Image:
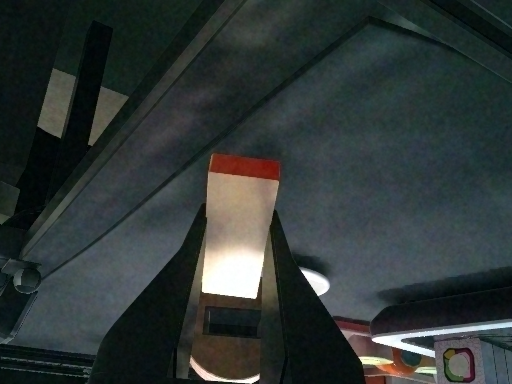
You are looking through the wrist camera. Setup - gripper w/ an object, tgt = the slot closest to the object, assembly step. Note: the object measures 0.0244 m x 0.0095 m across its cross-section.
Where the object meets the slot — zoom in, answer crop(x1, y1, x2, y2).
crop(100, 110, 330, 340)
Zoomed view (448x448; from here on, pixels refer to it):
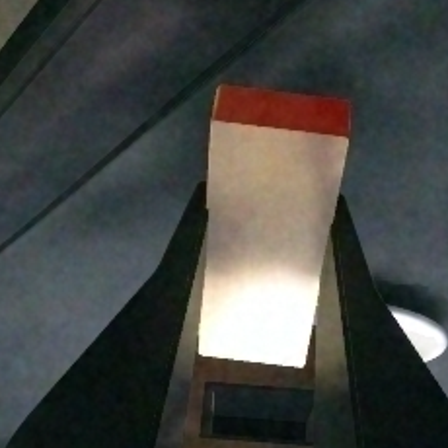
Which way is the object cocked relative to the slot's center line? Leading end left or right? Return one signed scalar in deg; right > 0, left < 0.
-1
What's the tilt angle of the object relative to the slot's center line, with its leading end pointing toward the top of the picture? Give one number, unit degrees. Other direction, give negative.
-18
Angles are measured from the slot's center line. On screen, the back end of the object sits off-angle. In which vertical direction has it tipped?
Up
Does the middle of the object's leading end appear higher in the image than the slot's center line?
Yes
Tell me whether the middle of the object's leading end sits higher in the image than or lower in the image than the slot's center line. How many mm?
Higher, 10 mm
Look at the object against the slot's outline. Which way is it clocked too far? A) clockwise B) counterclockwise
A
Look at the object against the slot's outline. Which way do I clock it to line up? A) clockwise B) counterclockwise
B
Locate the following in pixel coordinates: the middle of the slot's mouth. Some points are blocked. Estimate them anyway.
[265, 413]
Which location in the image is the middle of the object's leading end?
[253, 344]
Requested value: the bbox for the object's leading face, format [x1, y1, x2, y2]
[197, 320, 307, 368]
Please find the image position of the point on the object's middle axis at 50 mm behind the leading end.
[271, 202]
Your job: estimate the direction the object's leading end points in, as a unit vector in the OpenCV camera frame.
[-0.10, 0.68, 0.72]
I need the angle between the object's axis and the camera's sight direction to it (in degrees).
33 degrees
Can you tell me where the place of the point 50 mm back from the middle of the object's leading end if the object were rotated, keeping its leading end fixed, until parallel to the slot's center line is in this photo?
[264, 274]
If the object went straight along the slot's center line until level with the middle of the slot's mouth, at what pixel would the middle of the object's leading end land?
[248, 372]
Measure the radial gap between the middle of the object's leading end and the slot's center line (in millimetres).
11 mm
